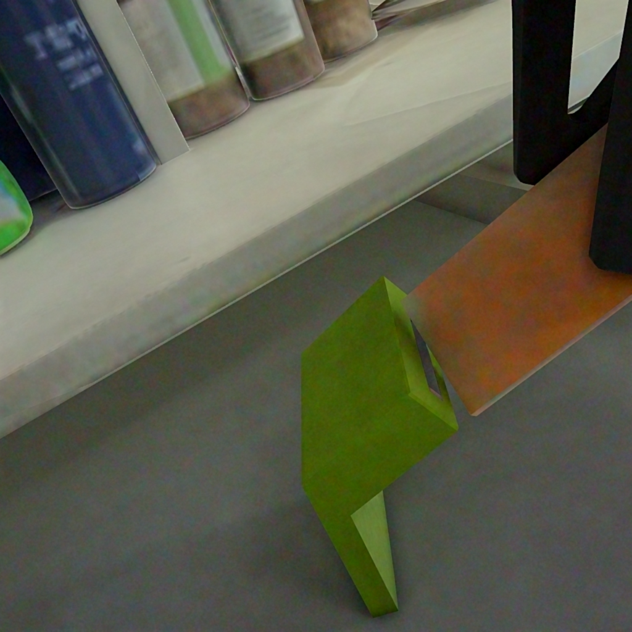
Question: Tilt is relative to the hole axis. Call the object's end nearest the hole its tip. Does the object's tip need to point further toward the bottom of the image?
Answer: Yes
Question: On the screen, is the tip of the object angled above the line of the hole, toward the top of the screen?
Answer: Yes
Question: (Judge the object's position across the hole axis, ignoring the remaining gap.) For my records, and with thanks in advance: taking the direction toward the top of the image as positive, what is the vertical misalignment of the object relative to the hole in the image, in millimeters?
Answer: -3.4 mm
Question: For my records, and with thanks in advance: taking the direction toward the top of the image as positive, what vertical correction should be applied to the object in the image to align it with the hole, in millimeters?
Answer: +3.4 mm
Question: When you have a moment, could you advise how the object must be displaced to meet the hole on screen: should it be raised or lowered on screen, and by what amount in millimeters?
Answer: Raised, 3.4 mm
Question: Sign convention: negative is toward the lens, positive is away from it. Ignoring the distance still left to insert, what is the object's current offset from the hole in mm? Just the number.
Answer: -3.9
